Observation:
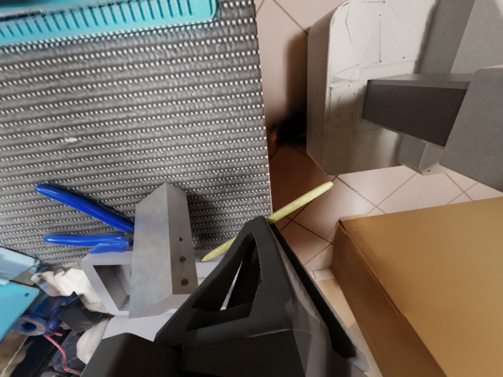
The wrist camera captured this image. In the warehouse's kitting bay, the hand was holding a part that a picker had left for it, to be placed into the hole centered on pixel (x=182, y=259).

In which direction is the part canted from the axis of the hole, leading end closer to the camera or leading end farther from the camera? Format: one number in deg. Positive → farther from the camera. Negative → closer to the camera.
0

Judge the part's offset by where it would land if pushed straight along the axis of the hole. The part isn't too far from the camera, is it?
No, it isn't.

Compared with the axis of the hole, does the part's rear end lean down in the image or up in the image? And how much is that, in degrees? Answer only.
1° up

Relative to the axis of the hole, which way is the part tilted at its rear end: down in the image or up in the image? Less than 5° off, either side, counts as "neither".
neither

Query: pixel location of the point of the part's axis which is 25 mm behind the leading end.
[228, 244]

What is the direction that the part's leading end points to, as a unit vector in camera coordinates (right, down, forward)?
[-0.80, 0.54, 0.25]

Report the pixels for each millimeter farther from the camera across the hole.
0.9

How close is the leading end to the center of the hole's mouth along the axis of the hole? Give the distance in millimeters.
17.7 mm

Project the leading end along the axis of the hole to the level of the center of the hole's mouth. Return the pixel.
[185, 270]
